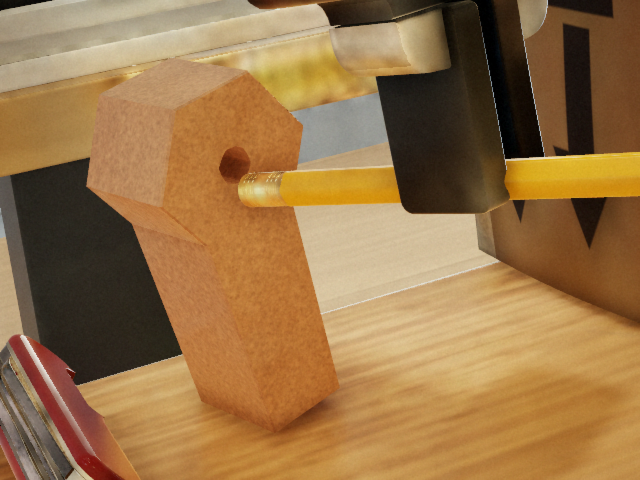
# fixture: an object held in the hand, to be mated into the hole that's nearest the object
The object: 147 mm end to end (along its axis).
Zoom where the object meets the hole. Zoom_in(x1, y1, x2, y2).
zoom_in(160, 80, 380, 300)
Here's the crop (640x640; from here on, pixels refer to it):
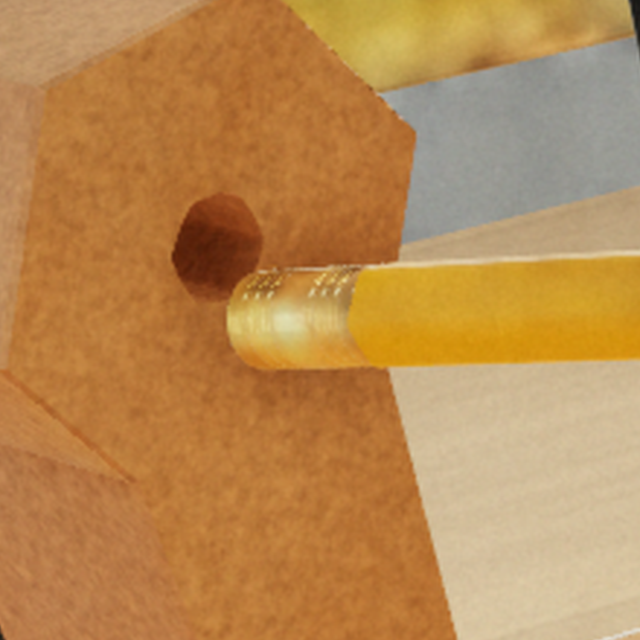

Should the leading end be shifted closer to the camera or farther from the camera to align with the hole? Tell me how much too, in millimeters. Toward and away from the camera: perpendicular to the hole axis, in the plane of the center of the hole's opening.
2.9 mm farther

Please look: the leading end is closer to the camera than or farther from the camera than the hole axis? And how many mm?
2.9 mm closer

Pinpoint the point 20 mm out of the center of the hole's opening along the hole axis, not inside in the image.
(384, 288)

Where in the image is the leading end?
(263, 318)

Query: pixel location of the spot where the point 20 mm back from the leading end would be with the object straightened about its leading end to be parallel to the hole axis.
(437, 362)

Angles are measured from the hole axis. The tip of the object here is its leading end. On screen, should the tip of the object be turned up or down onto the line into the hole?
up

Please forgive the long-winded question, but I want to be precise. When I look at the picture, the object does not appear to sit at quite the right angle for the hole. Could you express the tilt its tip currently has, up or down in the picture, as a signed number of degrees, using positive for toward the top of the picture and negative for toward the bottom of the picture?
-10.8°

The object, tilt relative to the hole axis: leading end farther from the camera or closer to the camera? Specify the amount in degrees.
1.0° closer

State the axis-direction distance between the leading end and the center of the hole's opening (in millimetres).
10.9

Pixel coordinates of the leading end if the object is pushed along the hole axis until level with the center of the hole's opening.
(175, 295)

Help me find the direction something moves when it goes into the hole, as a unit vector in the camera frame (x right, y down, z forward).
[-0.64, -0.18, 0.75]

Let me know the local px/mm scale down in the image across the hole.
13.3

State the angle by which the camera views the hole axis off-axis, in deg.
38.1

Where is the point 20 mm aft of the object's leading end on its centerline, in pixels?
(451, 310)

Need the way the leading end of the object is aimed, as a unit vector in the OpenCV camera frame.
[-0.69, 0.00, 0.73]

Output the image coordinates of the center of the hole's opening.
(218, 248)

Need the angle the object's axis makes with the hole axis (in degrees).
10.8
